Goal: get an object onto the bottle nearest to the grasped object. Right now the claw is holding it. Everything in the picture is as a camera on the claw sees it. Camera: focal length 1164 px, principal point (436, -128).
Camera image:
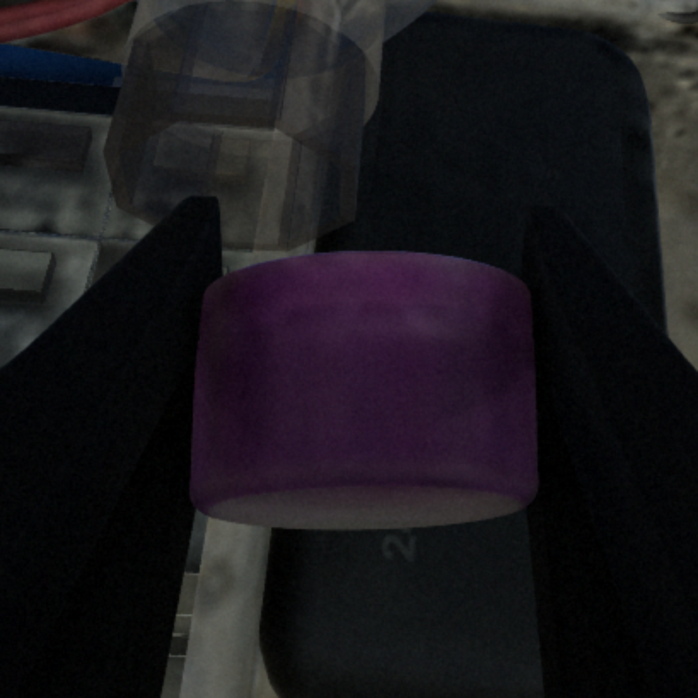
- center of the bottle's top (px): (232, 187)
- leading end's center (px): (367, 300)
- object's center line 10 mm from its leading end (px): (366, 419)
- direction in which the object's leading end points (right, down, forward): [-0.02, -0.81, 0.58]
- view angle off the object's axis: 74.7°
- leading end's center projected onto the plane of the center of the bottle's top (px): (373, 219)
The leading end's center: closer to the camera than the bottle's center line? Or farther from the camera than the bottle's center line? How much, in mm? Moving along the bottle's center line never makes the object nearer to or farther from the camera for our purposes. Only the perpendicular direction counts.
3.2 mm farther
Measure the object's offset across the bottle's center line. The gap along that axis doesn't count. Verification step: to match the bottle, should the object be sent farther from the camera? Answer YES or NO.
NO
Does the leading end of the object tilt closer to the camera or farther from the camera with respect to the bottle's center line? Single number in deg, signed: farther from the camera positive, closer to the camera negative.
-11.0
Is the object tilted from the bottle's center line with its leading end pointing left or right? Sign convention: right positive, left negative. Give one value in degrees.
-4.6
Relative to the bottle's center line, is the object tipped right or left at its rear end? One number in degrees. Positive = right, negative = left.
4.6
